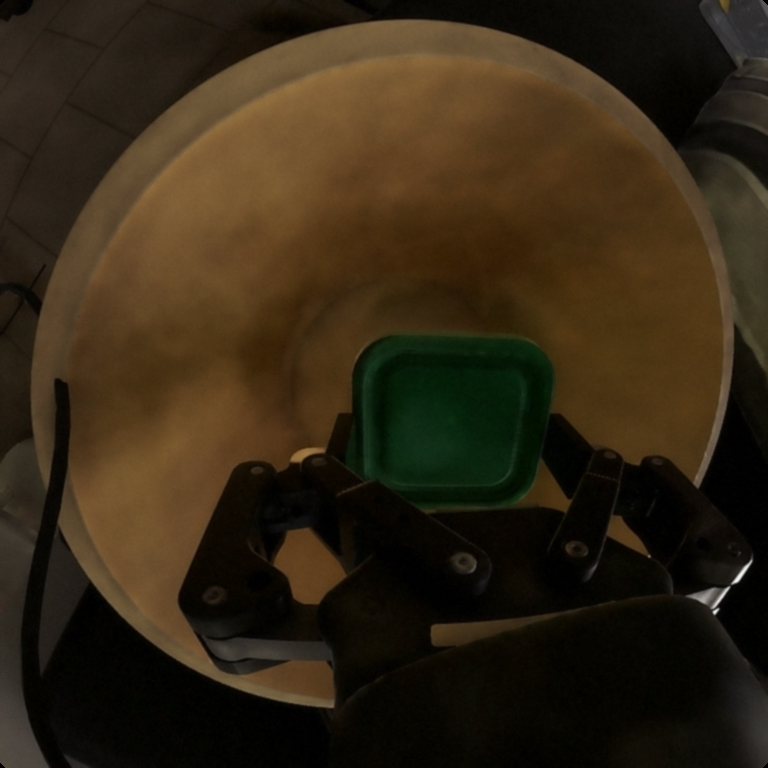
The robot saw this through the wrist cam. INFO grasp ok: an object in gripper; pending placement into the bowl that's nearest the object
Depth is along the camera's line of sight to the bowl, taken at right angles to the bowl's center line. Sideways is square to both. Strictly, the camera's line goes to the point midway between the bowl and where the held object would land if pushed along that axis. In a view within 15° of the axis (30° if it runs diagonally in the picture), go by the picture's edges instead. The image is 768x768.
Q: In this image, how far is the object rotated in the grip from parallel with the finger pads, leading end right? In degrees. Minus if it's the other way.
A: 2
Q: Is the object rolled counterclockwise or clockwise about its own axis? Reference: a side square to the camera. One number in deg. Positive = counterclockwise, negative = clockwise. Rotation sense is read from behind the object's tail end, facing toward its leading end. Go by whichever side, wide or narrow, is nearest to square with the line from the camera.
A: -17
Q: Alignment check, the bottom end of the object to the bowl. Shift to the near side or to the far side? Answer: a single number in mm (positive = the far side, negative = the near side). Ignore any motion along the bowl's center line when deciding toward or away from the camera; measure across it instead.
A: 12
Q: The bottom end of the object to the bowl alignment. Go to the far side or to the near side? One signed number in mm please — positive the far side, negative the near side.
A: 12
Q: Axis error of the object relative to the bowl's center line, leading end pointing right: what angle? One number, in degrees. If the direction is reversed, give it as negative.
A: 12
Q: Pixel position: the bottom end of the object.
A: [450, 424]
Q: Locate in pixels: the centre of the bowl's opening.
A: [445, 441]
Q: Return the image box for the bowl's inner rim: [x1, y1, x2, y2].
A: [187, 176, 631, 607]
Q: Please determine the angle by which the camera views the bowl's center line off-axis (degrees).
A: 32
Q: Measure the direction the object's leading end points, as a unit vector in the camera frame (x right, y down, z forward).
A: [0.06, -0.33, 0.94]
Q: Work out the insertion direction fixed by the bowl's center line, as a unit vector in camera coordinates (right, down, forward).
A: [-0.17, -0.29, 0.94]
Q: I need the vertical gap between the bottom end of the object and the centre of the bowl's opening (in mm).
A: 11
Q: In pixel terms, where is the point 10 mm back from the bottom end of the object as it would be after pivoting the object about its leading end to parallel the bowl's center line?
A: [458, 433]
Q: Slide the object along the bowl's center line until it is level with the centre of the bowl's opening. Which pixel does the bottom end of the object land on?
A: [442, 415]
